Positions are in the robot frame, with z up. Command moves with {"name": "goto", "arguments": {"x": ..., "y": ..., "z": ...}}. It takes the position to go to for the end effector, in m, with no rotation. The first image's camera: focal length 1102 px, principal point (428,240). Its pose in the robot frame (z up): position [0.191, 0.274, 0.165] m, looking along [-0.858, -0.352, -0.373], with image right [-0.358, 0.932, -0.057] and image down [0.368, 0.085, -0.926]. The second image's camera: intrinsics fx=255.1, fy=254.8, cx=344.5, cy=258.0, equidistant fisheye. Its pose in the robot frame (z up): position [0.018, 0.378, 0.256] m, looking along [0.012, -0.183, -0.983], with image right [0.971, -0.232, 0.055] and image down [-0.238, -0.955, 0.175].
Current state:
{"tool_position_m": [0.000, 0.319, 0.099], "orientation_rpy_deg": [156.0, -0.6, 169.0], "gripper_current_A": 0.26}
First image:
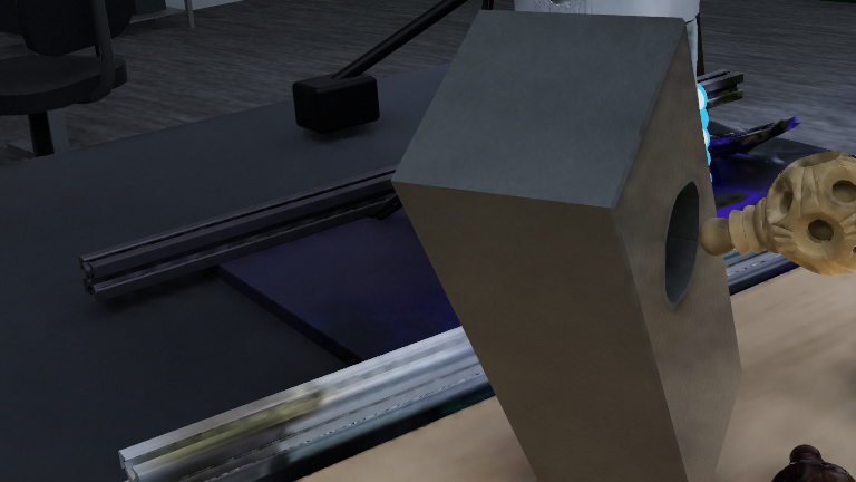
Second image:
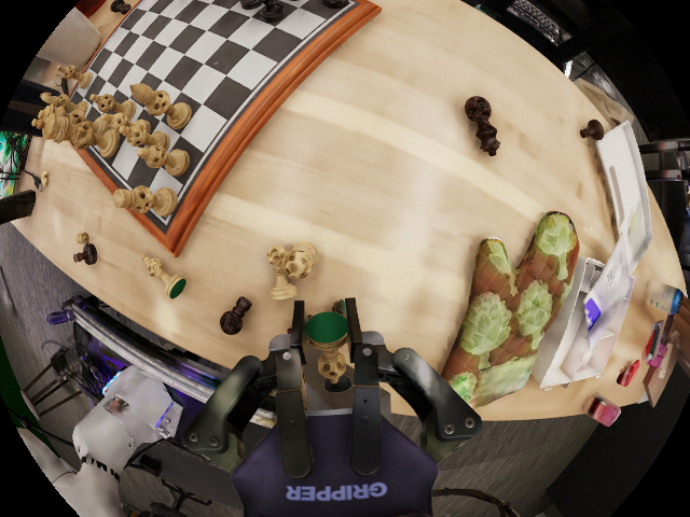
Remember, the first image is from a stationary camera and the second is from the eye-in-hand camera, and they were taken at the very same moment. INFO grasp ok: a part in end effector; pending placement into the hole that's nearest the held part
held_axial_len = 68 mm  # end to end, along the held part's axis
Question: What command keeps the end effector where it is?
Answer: {"name": "goto", "arguments": {"x": 0.000, "y": 0.319, "z": 0.099}}
